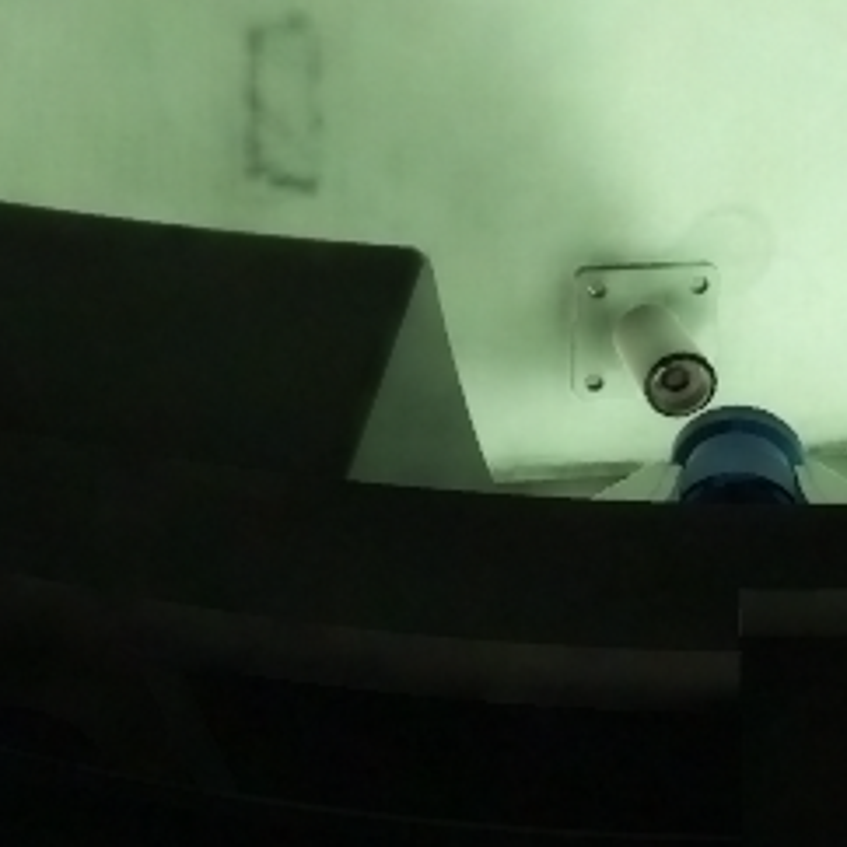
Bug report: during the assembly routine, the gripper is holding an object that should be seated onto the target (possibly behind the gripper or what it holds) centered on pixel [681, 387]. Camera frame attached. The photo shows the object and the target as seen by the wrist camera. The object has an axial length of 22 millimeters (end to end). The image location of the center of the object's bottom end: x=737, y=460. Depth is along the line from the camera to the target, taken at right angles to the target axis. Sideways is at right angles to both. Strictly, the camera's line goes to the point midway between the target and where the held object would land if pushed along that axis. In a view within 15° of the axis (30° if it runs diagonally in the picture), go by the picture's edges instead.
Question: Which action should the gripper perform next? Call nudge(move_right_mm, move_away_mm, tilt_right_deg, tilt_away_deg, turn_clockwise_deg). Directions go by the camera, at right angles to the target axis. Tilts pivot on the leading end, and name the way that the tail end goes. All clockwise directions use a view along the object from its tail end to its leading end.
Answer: nudge(-0.6, -5.9, 16, 10, 0)

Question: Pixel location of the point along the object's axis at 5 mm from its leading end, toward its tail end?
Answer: x=737, y=482

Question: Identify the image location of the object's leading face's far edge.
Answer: x=768, y=509

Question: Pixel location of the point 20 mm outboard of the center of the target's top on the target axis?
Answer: x=738, y=470

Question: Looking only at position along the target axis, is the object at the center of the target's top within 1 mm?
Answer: no

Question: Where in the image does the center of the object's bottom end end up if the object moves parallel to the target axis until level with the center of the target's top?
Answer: x=710, y=421
